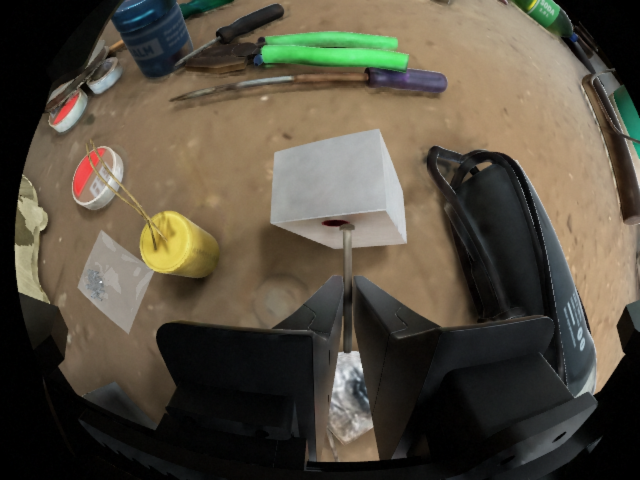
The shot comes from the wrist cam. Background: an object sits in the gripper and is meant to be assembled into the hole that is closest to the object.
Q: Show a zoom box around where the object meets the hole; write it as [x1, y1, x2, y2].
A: [290, 200, 390, 300]
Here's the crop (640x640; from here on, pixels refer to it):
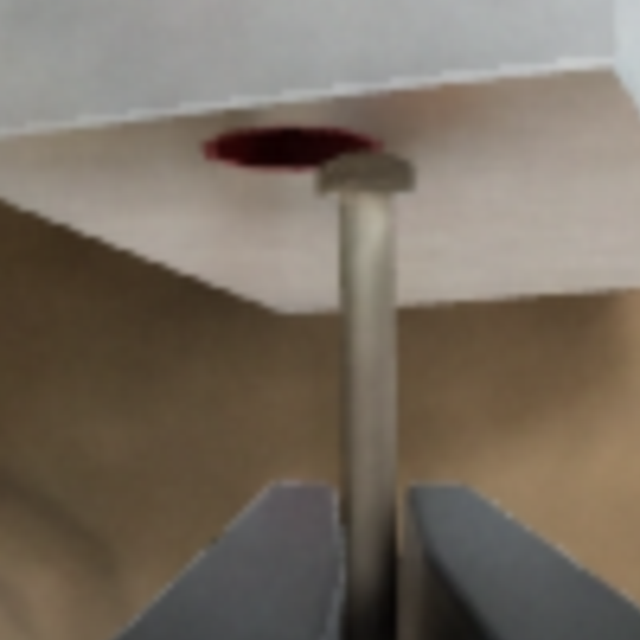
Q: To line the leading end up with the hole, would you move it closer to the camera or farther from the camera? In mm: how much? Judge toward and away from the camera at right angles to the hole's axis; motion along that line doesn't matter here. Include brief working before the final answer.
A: Leading end at (365, 157), hole at (292, 149)
Gap along the axis ≈ 1.8 mm
Pushed straight in, it lands at (364, 131)
Its miss has a component of 17.3 px closer to the camera
Scale that way ≈ 3.65 px/mm
Offset = 17.3 / 3.65 = 4.7 mm
Answer: 4.7 mm farther
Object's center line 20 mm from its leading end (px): (369, 452)
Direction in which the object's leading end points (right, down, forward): [0.00, -0.98, 0.18]
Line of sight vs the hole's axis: 76°
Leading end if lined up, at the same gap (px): (292, 175)
